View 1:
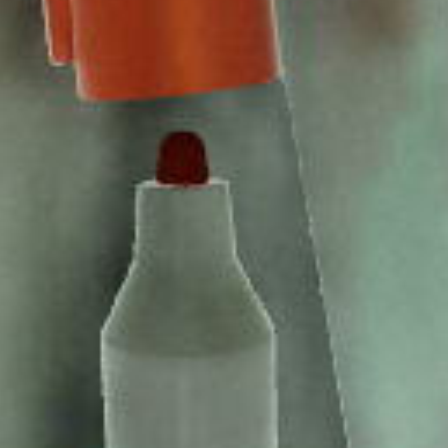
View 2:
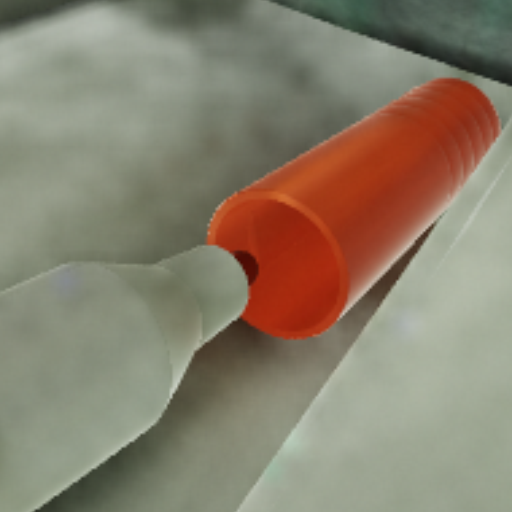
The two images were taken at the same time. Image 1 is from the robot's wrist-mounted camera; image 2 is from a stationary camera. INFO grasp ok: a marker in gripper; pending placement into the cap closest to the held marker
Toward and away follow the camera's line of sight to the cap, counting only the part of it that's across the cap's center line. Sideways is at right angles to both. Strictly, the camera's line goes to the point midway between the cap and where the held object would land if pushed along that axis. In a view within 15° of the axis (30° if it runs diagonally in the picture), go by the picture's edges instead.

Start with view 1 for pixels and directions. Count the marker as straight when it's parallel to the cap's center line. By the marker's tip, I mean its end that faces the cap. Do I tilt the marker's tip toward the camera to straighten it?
Yes.

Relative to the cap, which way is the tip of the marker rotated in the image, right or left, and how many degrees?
Right, 5 degrees

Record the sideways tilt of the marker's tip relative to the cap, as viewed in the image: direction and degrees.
Right, 5°

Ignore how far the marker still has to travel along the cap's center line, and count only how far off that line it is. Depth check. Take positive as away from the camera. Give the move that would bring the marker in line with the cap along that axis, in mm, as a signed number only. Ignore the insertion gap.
+2

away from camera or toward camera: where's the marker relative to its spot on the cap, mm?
toward camera, 2 mm
